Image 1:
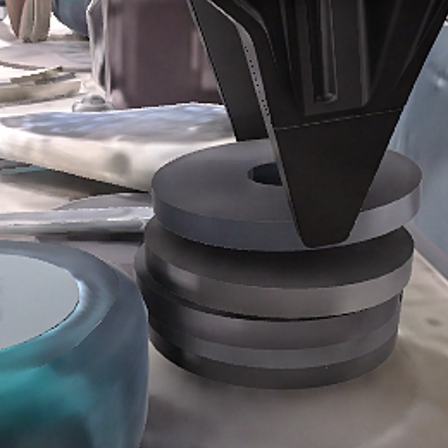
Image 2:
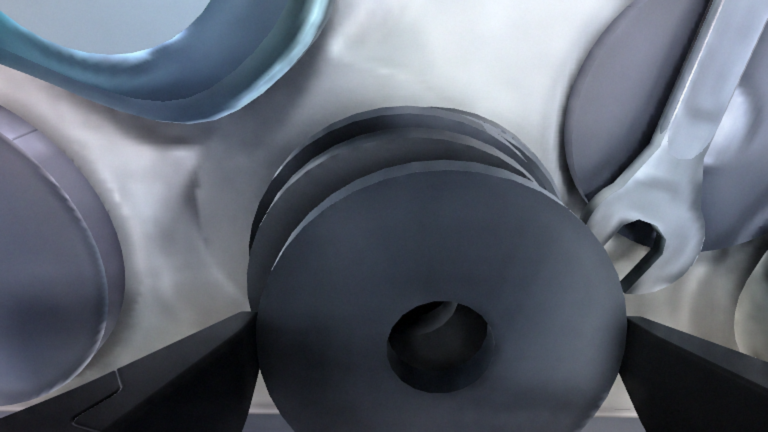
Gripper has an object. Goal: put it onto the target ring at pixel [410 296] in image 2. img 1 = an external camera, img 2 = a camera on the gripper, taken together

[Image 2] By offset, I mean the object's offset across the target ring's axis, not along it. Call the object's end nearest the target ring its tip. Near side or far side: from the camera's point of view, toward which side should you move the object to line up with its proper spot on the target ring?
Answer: Near side
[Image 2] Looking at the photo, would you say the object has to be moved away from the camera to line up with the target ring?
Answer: No
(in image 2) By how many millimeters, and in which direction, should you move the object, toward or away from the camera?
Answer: 3.6 mm toward the camera
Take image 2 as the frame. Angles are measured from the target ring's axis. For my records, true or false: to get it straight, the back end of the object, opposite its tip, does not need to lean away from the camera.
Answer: False
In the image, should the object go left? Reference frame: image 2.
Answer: Yes
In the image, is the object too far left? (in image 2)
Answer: No
